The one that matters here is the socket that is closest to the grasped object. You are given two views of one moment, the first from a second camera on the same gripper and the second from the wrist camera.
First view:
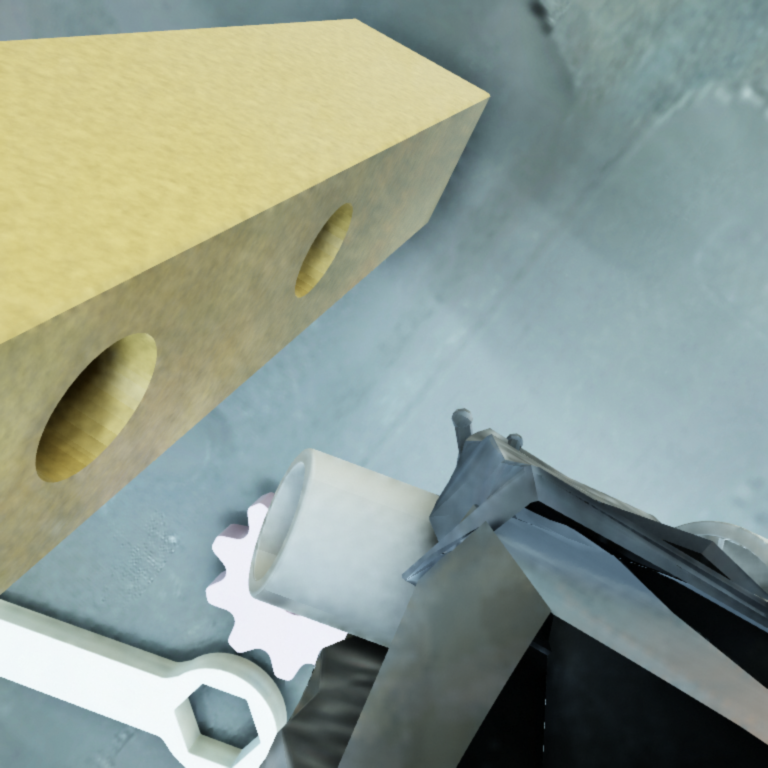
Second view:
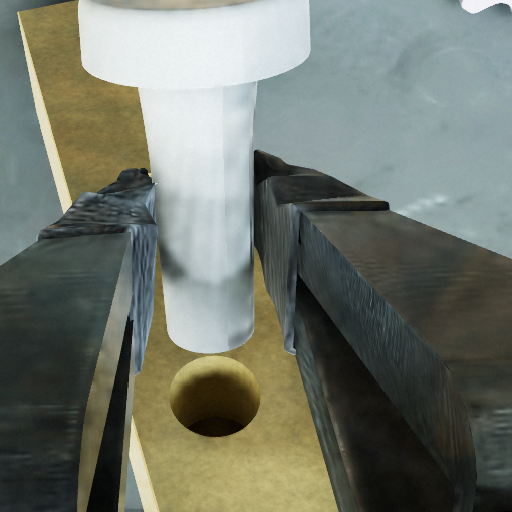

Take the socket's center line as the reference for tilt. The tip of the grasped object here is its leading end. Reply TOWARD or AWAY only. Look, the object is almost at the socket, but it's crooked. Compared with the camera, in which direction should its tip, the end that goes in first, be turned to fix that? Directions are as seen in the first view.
AWAY

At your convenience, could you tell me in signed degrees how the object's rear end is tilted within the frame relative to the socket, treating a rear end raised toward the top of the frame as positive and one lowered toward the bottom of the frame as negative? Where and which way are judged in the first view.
+11.5°
